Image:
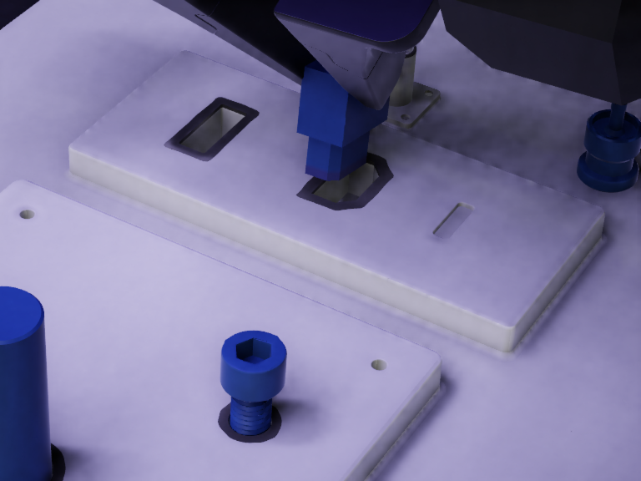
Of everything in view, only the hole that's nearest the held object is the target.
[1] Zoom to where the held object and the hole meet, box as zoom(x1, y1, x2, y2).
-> zoom(270, 60, 430, 220)
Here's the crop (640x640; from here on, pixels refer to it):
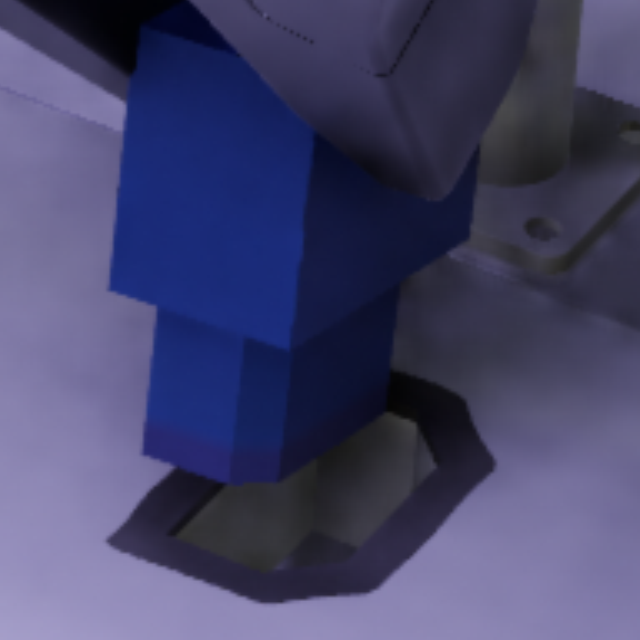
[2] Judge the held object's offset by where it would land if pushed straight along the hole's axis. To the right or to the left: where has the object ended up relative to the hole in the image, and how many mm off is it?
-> To the left, 2.9 mm
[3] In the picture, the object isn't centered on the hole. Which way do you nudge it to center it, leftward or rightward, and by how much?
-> Rightward, 2.9 mm
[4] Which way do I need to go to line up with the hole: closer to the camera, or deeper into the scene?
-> Closer to the camera.
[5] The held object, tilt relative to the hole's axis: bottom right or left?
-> Left
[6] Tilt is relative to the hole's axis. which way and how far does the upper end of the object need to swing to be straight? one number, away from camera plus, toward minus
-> -12°
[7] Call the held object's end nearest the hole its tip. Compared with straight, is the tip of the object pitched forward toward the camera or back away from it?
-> The tip is pitched forward toward the camera.
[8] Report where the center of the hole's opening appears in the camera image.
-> (319, 480)
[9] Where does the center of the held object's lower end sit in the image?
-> (272, 428)
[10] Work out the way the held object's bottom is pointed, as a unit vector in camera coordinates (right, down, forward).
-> [-0.09, 0.89, 0.45]
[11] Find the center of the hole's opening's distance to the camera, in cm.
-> 47.4 cm
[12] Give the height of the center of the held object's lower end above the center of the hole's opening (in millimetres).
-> 2.9
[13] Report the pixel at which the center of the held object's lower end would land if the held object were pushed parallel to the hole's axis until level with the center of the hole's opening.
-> (269, 468)
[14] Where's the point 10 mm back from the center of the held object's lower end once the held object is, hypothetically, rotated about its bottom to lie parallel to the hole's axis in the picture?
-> (282, 288)
